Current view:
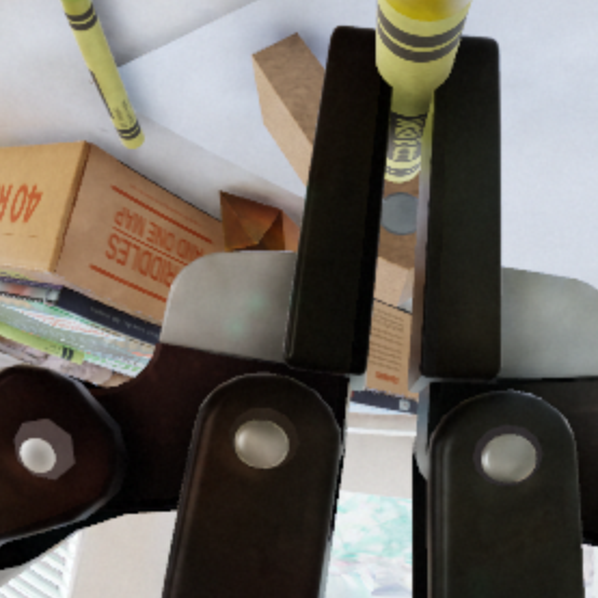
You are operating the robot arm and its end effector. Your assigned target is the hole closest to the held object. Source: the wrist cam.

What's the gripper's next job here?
Tilt the held object's back end 12.8 degrees away from the camera, pivoting on its leading end. Shift the held object 2 mm right. Then slide it straight in.
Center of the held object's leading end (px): [398, 161]
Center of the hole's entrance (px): [401, 213]
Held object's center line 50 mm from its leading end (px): [411, 77]
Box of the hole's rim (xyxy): [380, 194, 422, 232]
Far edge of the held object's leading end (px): [402, 140]
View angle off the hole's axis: 20.0 degrees
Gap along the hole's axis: 28 mm
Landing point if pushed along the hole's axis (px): [389, 212]
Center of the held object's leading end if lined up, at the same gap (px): [412, 162]
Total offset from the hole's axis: 2 mm
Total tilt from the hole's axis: 12.8 degrees
